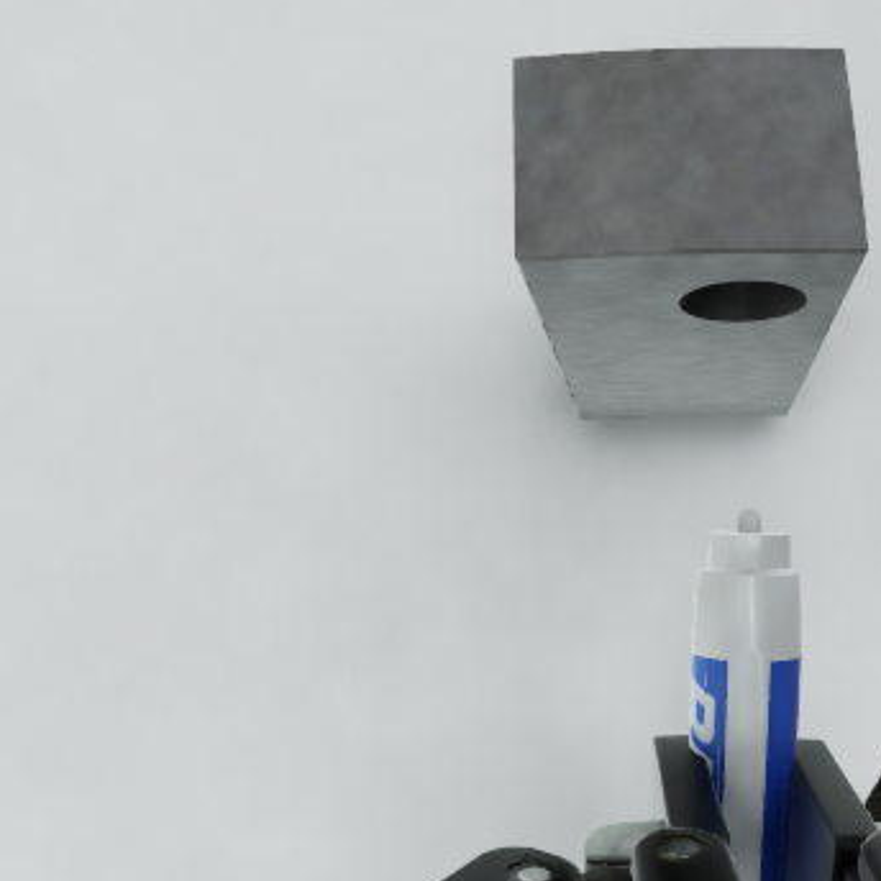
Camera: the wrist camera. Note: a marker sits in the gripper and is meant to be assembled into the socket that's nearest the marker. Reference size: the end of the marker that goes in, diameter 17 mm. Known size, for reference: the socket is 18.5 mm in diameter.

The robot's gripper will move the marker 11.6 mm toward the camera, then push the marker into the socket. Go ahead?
No. Swing the marker's back end 3° right and 8° toward the camera, pivoting on its leading end. Then make that move, and push it straight in.
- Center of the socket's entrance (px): (743,302)
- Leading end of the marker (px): (750,508)
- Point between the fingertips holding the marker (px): (732,791)
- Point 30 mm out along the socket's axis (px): (753,505)
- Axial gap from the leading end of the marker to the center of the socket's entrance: 28.9 mm
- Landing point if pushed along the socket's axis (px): (741,326)
